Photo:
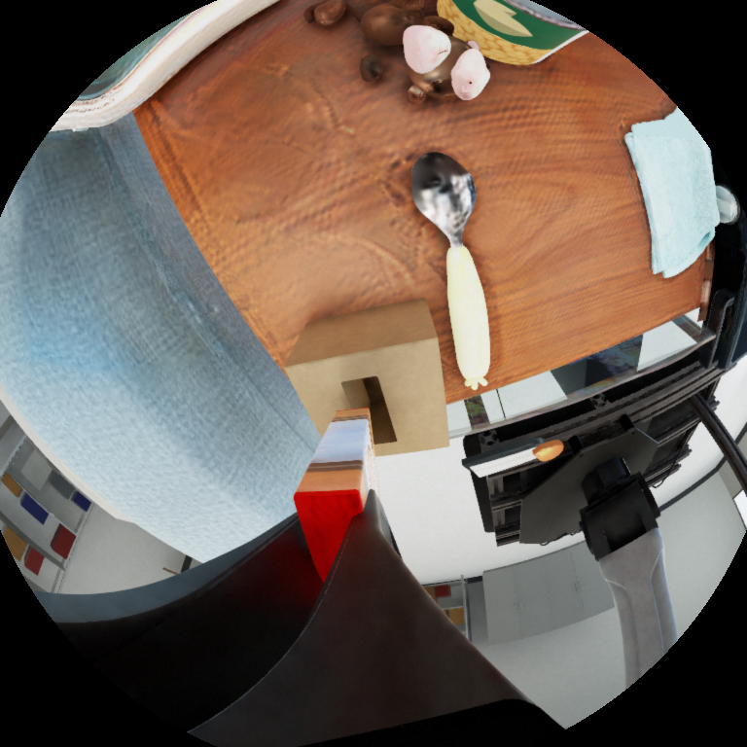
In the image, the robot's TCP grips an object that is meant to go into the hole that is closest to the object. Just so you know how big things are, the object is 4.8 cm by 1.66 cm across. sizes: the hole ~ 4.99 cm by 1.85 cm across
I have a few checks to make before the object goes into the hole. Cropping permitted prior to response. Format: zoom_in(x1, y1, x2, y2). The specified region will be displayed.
zoom_in(190, 260, 530, 600)
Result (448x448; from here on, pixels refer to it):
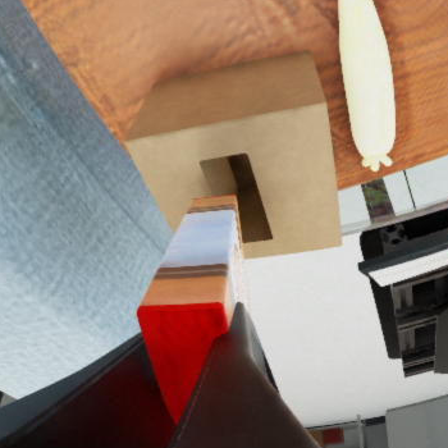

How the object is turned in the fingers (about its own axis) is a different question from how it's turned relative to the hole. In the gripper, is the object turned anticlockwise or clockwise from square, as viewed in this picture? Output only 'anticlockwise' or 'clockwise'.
clockwise

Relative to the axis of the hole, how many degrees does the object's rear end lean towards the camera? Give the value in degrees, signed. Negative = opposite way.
+28

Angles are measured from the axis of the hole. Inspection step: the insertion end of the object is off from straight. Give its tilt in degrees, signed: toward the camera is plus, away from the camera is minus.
-28°

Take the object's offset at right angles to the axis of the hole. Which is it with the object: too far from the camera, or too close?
Too far from the camera, 10.1 mm.

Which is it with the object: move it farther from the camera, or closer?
Move it closer to the camera, 10.1 mm.

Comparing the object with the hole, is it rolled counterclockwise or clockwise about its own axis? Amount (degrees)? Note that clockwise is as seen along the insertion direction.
7° clockwise

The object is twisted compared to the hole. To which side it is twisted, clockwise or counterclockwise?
Clockwise

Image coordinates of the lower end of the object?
(222,254)

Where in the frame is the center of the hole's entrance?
(239,204)

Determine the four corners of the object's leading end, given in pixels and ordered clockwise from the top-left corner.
(192,198), (236,193), (250,303), (210,307)

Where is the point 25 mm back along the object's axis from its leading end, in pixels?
(217,286)

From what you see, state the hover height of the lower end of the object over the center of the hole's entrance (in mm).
18.3

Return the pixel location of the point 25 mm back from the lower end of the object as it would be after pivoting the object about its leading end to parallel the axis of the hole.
(217,310)

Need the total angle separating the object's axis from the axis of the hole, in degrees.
28

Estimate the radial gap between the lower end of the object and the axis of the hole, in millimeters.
11.2
